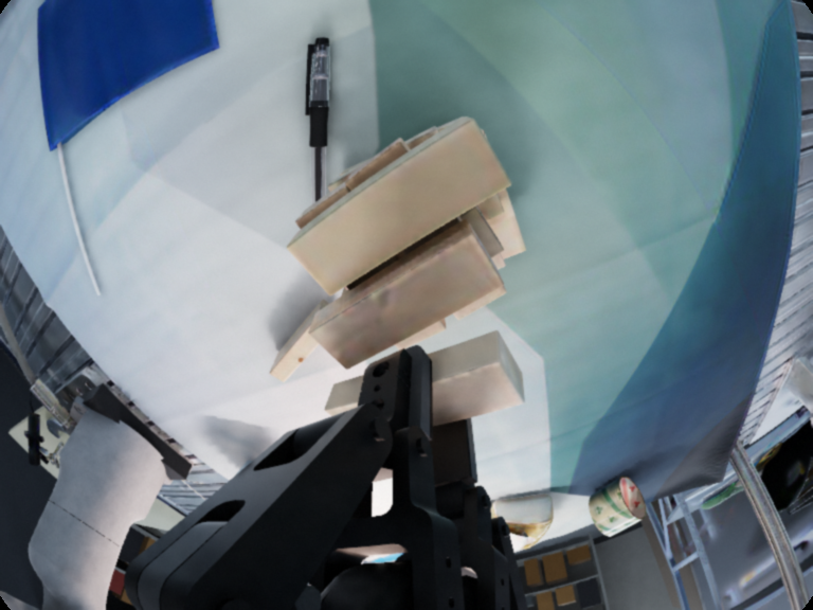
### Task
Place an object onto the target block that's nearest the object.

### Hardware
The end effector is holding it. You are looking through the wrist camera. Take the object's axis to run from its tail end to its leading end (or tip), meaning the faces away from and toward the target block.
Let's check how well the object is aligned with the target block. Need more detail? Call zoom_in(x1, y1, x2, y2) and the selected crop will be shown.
zoom_in(280, 90, 660, 470)
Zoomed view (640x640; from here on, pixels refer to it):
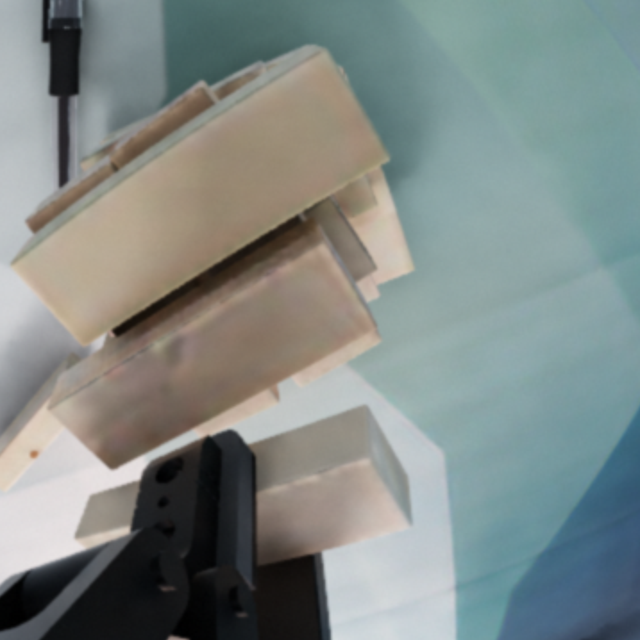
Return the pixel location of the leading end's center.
[238, 488]
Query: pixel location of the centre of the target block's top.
[203, 372]
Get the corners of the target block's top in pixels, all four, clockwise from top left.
[42, 409], [324, 236], [381, 329], [111, 474]
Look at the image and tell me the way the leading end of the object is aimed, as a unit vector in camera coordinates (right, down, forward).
[0.16, -0.61, 0.78]
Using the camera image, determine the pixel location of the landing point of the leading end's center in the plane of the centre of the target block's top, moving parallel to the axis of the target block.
[237, 459]
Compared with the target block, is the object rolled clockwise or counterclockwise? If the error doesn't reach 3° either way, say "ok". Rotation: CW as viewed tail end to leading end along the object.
ok
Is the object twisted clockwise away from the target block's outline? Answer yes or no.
Yes
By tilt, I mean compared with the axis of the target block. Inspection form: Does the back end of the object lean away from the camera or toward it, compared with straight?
The back end leans 4° away from the camera.
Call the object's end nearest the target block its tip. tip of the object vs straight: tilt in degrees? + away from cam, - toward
-4°
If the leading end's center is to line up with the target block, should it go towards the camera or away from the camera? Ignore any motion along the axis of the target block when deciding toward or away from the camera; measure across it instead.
Towards
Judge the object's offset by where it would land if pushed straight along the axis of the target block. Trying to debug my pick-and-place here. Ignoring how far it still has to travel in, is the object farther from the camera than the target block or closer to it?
Farther
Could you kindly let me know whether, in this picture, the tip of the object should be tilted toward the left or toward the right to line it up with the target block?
The tip should be tilted toward the left.
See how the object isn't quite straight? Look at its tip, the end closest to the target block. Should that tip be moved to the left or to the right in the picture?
Left
